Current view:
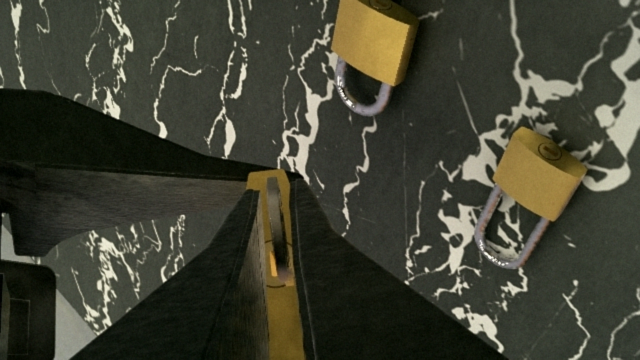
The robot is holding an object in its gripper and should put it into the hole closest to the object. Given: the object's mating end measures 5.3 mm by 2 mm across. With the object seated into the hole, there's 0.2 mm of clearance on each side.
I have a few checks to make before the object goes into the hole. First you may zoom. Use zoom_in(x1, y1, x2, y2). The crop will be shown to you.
zoom_in(230, 220, 370, 360)
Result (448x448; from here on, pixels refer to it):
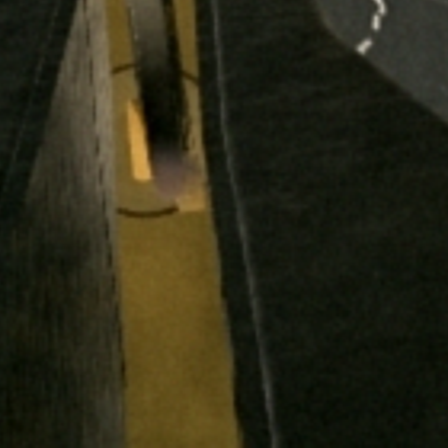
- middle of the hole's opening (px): [145, 138]
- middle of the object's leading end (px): [190, 190]
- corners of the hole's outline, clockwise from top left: [125, 99], [156, 95], [166, 177], [134, 181]
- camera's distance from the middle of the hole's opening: 18.3 cm
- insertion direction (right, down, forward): [0.02, 0.30, 0.95]
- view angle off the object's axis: 16 degrees
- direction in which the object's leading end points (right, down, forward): [0.02, 0.39, 0.92]
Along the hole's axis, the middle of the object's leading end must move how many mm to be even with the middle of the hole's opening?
Can't tell exactly when looking along the axis: roughly 6 to 25 mm. A side view would settle it.
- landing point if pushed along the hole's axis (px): [199, 216]
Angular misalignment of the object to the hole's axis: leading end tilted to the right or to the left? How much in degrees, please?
0 degrees
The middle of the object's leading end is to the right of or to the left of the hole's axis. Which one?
right
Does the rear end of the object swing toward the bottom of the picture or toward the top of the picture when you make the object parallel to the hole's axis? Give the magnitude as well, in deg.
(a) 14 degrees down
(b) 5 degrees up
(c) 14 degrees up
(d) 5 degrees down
d
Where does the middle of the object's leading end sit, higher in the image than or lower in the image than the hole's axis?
lower
